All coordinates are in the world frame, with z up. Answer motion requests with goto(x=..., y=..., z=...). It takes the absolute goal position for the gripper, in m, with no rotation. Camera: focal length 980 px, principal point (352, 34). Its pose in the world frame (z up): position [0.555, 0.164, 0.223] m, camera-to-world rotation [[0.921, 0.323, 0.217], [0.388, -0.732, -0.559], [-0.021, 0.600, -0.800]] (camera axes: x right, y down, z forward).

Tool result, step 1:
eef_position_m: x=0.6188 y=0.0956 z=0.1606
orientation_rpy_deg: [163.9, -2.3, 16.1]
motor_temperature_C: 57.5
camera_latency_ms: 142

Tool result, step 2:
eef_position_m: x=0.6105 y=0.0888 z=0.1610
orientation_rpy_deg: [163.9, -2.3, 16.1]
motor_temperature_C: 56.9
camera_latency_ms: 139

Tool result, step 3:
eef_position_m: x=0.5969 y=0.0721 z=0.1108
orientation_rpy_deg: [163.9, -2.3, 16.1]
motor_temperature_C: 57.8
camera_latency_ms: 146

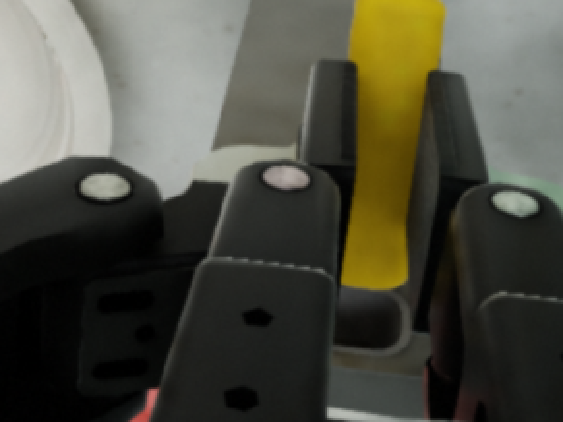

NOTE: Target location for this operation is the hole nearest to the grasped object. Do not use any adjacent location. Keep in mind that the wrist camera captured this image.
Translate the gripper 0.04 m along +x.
goto(x=0.6369, y=0.0721, z=0.1108)
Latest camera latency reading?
146 ms
